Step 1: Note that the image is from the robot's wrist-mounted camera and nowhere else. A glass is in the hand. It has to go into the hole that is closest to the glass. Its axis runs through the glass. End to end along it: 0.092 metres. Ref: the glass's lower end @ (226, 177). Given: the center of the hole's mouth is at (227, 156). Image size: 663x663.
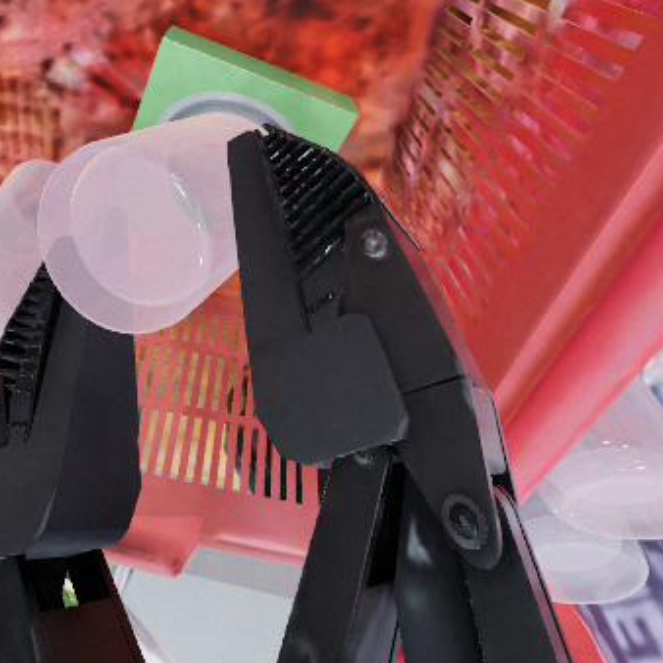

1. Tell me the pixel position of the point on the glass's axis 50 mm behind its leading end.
(179, 200)

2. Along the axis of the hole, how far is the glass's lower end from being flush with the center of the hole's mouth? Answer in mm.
16.8 mm

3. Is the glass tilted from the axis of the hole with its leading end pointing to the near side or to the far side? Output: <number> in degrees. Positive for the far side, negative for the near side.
24

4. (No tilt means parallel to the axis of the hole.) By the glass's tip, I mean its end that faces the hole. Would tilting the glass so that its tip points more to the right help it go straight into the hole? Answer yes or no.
no

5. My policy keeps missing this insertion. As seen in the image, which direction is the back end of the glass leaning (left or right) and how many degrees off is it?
Left, 17 degrees

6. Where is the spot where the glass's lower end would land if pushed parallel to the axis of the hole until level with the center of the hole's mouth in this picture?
(229, 156)
